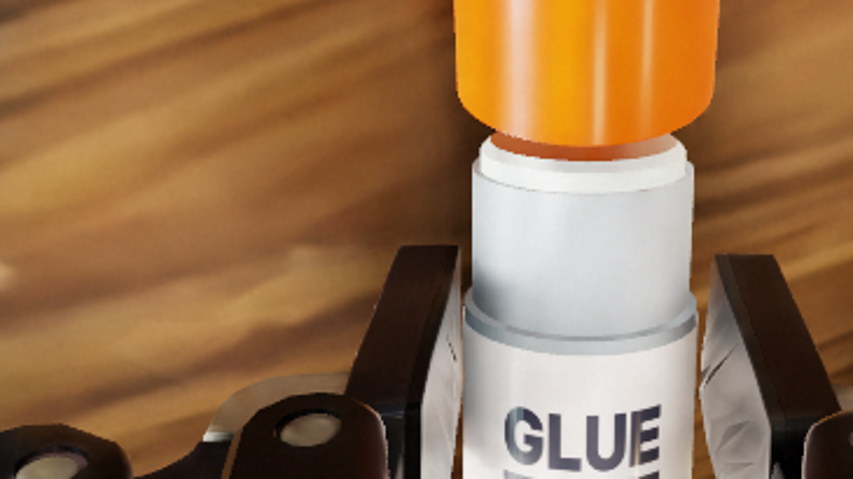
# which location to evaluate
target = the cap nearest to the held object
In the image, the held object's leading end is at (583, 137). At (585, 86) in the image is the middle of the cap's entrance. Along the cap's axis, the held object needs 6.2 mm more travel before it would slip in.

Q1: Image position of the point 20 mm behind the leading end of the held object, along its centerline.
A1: (580, 310)
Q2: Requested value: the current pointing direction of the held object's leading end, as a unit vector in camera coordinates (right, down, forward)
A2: [0.01, -0.98, -0.22]
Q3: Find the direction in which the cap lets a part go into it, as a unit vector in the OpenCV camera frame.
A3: [-0.01, -0.88, -0.47]
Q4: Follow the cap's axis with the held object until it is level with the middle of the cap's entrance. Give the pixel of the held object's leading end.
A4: (583, 86)
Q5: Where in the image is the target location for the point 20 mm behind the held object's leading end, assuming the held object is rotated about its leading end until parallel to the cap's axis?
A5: (581, 287)
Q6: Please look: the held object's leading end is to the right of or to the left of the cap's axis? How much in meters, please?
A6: 0.0002 m left
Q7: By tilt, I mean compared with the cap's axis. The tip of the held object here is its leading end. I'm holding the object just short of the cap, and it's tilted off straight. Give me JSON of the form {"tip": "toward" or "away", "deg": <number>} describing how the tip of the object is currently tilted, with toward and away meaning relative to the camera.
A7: {"tip": "away", "deg": 15.5}
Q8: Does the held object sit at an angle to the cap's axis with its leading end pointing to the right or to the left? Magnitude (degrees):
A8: 0.2° right
